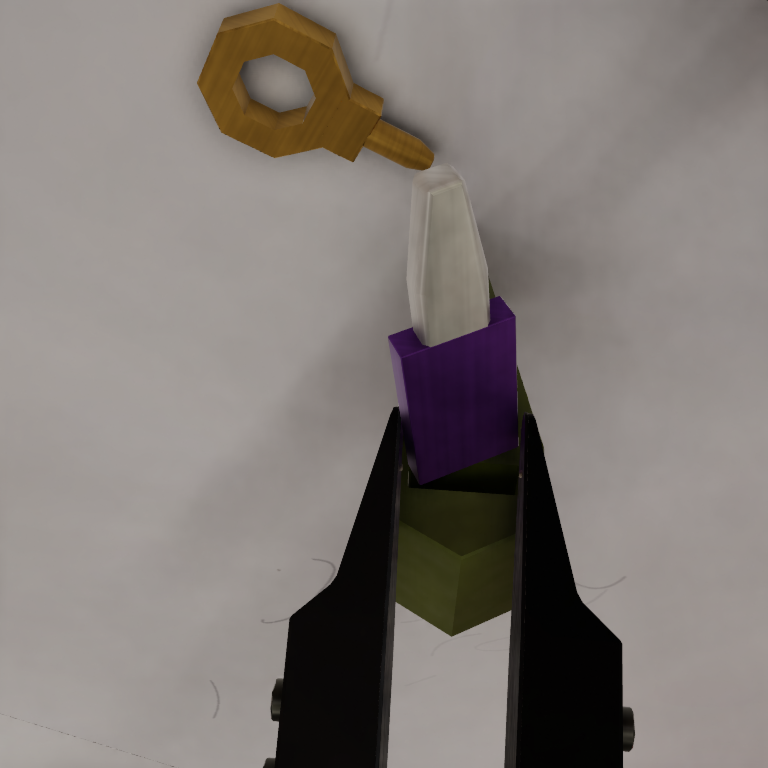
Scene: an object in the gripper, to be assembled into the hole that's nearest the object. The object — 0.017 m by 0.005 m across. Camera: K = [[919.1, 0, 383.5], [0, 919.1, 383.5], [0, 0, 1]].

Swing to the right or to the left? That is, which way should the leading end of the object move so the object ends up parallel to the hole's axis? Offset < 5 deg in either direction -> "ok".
Left
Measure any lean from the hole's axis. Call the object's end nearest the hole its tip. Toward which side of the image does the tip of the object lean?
Right
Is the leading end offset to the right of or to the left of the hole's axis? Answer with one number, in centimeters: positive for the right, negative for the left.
0.0
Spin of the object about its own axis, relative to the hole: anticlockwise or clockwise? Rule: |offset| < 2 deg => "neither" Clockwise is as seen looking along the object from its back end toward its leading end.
Anticlockwise
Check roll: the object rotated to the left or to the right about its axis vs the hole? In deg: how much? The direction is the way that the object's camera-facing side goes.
26 deg right
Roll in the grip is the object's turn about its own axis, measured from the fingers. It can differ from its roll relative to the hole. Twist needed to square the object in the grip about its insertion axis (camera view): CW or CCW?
CW
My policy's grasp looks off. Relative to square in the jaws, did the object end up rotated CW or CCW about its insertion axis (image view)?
CCW
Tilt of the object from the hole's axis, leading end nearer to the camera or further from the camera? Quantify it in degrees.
1 deg nearer
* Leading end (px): (463, 455)
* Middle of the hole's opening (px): (463, 476)
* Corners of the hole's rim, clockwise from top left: (409, 457), (519, 465), (520, 495), (407, 487)
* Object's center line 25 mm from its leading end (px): (453, 341)
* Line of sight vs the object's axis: 39 deg
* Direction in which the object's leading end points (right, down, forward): [0.12, 0.69, 0.72]
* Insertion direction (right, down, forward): [0.00, 0.67, 0.74]
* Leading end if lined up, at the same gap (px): (466, 455)
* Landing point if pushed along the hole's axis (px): (461, 477)
